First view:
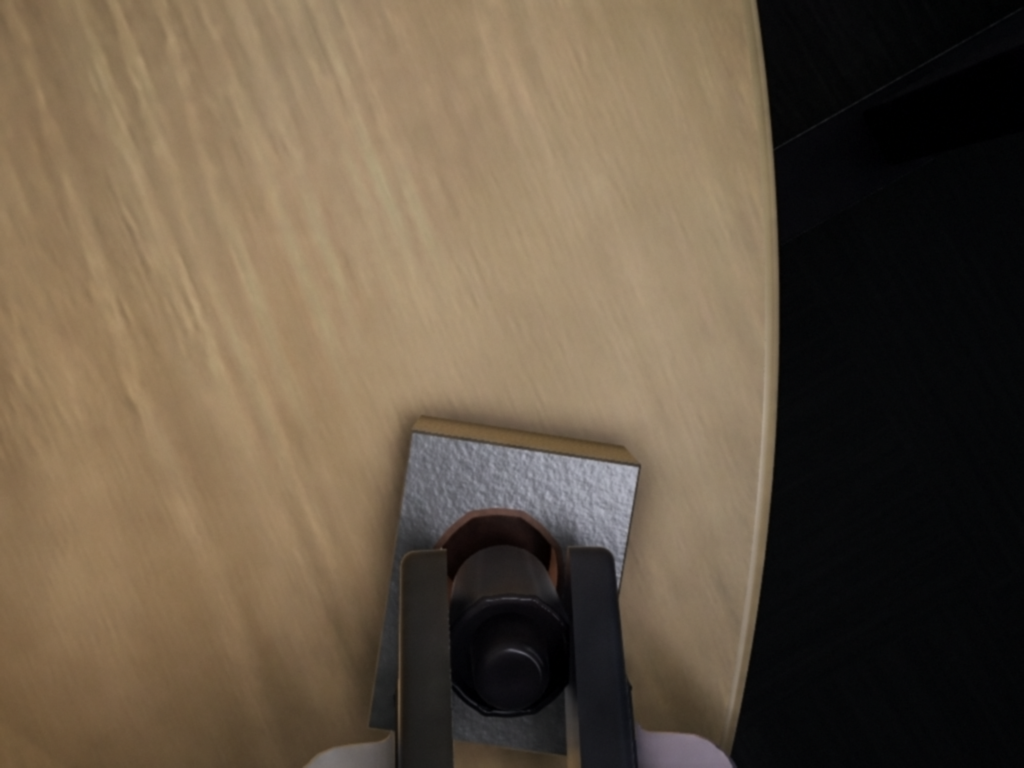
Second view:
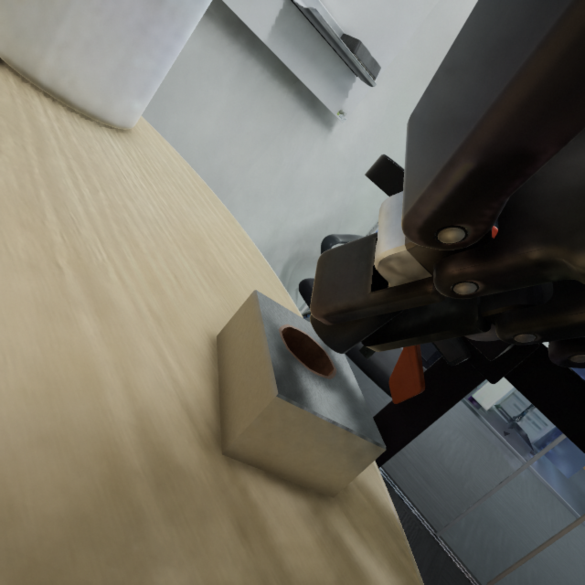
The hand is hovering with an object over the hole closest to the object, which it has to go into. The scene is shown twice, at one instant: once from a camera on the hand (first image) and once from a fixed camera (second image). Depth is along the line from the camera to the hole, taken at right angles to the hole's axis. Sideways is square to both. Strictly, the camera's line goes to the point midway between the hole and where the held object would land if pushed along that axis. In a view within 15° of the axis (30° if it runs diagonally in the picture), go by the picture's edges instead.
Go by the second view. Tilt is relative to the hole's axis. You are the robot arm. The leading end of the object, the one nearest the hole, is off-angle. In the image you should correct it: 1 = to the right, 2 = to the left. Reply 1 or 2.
1

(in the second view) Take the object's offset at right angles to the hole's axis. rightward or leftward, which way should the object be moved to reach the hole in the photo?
leftward

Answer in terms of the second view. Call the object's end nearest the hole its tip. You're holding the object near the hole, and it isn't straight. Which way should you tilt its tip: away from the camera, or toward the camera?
toward

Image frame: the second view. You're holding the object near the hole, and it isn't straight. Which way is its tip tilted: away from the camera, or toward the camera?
away

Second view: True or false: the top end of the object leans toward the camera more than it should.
True
